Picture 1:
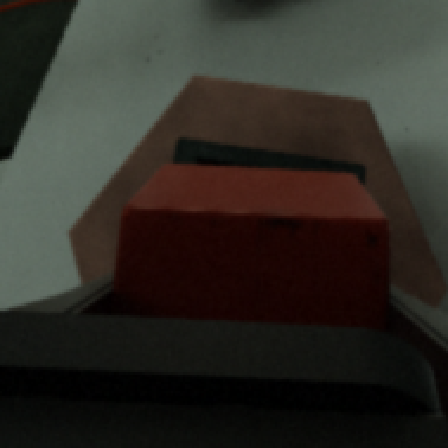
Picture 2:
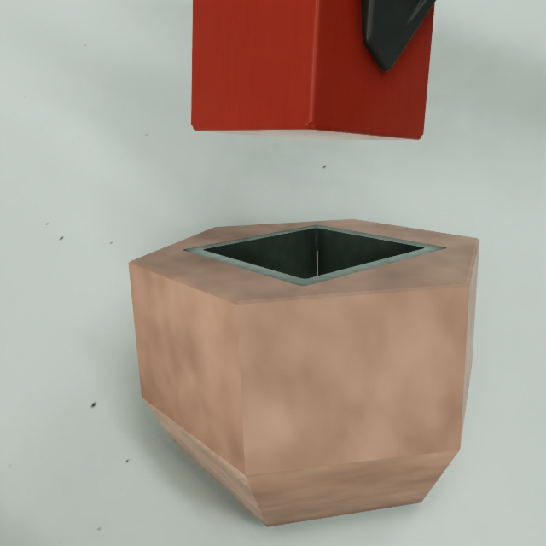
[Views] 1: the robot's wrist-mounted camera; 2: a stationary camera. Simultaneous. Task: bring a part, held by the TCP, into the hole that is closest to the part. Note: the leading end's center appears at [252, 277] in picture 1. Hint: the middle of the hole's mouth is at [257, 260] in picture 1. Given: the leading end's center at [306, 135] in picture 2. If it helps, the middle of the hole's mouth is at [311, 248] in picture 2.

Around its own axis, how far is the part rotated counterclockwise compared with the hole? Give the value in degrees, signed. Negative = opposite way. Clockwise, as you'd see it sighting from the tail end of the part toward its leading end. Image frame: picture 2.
4.8
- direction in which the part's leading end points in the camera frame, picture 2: [-0.04, 0.98, 0.19]
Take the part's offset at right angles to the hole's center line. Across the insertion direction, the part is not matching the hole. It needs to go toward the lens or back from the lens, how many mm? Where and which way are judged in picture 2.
Back from the lens, 2.4 mm.
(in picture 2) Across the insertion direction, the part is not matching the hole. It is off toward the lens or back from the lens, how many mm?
Toward the lens, 2.4 mm.
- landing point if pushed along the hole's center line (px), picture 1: [254, 251]
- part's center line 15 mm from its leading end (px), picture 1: [251, 299]
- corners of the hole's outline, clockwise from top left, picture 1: [189, 156], [349, 179], [331, 376], [155, 349]
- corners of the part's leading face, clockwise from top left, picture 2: [189, 130], [310, 129], [424, 140], [303, 139]
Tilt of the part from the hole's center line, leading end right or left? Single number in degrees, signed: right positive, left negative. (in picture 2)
-3.9
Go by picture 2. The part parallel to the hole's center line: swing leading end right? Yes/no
yes
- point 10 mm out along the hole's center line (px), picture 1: [256, 267]
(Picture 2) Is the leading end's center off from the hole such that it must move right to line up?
yes
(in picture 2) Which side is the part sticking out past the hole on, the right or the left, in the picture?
left
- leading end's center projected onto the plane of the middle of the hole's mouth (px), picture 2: [308, 250]
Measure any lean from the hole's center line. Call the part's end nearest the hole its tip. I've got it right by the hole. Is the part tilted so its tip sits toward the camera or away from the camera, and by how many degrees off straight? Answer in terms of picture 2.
Tip toward the camera, 4.4°
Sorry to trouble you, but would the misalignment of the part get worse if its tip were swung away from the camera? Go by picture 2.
No
